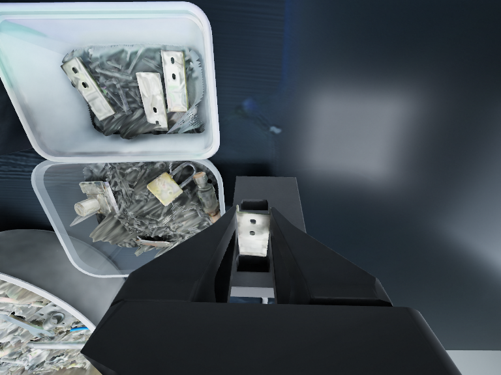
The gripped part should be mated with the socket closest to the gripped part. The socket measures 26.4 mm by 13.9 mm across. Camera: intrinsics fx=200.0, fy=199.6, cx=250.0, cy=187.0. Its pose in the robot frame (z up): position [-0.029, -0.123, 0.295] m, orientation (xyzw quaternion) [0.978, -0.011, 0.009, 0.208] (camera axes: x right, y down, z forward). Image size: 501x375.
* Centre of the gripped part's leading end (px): (253, 250)
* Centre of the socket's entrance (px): (252, 262)
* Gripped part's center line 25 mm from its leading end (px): (253, 234)
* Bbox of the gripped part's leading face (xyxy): [239, 245, 266, 256]
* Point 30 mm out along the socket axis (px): (252, 243)
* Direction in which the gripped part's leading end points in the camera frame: [0.00, 0.68, 0.73]
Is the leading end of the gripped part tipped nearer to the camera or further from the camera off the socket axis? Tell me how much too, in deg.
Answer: 1° further
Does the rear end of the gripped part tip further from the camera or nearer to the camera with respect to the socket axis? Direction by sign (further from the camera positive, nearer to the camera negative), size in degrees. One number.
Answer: -1
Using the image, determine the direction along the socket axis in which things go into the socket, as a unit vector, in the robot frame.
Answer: [0.00, -0.93, -0.36]
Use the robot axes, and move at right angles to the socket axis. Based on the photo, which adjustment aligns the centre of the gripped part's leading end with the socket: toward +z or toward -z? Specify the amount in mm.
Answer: 8 mm +z
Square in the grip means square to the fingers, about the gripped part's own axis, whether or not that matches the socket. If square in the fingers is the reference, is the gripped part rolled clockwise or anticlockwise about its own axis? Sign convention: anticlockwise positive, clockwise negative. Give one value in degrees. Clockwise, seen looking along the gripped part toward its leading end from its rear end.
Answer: -4
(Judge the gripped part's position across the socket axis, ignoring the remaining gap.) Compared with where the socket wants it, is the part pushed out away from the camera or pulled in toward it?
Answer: Pushed out
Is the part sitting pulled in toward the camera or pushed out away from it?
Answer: Pushed out away from the camera, 8 mm.
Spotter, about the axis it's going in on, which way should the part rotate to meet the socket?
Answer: Counterclockwise
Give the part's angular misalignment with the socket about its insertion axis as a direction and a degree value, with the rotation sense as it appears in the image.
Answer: clockwise 4 deg
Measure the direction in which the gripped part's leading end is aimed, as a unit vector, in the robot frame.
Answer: [0.00, -0.92, -0.39]
